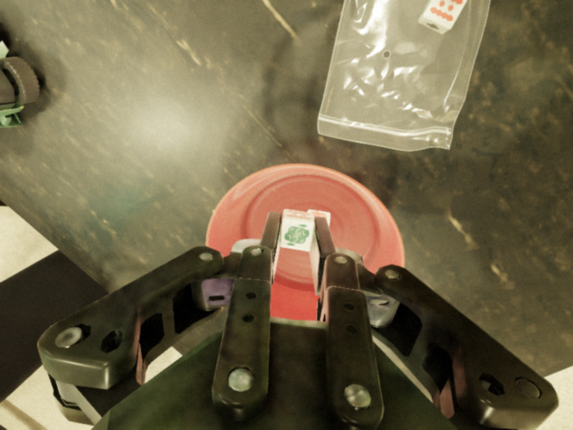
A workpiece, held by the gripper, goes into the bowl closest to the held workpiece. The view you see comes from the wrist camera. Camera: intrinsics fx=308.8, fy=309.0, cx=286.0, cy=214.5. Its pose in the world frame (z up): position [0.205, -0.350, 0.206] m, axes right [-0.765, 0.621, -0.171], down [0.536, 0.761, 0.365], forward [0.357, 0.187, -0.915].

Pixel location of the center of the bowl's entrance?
(299, 263)
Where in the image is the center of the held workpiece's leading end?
(296, 224)
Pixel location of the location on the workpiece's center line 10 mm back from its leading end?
(296, 230)
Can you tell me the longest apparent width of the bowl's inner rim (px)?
196 px
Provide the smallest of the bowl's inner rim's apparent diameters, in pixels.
169 px
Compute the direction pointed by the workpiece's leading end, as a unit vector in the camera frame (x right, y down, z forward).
[0.02, -0.28, 0.96]
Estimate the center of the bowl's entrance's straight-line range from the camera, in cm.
18.7 cm
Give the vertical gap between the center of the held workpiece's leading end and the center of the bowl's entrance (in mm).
8 mm
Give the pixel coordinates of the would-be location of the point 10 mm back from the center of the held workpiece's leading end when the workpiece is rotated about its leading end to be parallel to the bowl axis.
(293, 232)
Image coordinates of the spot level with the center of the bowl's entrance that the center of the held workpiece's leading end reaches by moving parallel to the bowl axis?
(298, 219)
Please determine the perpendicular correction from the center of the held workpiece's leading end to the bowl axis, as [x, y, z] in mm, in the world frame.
[17.2, 22.8, 0.0]
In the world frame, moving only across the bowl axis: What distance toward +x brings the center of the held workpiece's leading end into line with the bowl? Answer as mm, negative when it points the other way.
17
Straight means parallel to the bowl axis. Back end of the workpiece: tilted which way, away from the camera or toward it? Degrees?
Toward the camera, 7.7°
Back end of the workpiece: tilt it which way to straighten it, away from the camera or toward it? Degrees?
Away from the camera, 7.7°
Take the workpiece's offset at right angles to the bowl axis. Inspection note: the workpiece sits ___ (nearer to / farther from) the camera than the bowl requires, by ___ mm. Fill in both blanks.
Nearer to, 27 mm
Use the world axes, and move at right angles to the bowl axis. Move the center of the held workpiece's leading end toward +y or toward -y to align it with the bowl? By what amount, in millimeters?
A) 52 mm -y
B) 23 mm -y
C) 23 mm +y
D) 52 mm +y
C
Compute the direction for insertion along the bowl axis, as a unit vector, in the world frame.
[0.00, 0.00, -1.00]
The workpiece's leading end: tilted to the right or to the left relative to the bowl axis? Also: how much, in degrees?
Left, 7.0 degrees
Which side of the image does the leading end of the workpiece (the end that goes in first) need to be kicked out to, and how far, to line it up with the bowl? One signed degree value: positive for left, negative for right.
-7.0°
